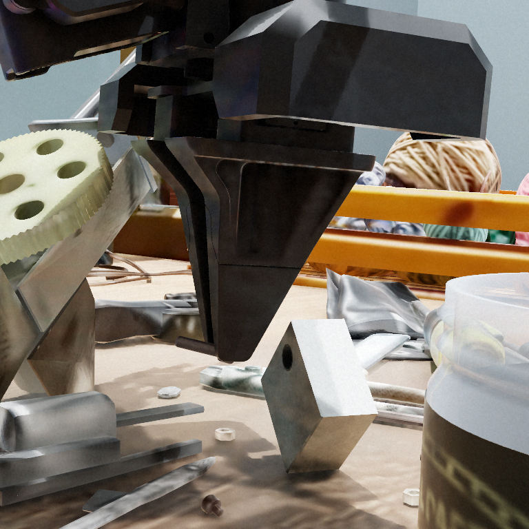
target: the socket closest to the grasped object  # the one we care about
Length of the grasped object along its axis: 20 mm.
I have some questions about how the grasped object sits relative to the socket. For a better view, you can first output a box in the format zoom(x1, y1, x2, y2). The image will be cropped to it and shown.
zoom(150, 250, 360, 460)
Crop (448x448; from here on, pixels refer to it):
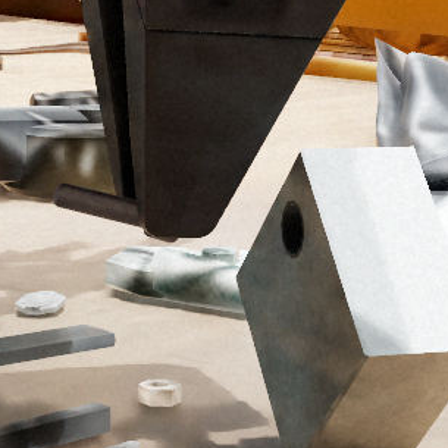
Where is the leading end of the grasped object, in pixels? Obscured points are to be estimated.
[178, 223]
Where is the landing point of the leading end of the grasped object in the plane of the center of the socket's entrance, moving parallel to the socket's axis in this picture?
[294, 219]
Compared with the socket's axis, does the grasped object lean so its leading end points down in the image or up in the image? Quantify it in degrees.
down, 15 degrees
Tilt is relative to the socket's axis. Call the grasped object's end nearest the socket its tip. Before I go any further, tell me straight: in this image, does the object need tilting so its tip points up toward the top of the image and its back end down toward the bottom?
Yes
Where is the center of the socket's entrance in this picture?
[292, 229]
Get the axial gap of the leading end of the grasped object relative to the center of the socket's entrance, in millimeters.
20 mm
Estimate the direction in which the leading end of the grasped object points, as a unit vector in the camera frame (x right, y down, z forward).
[0.91, 0.25, 0.34]
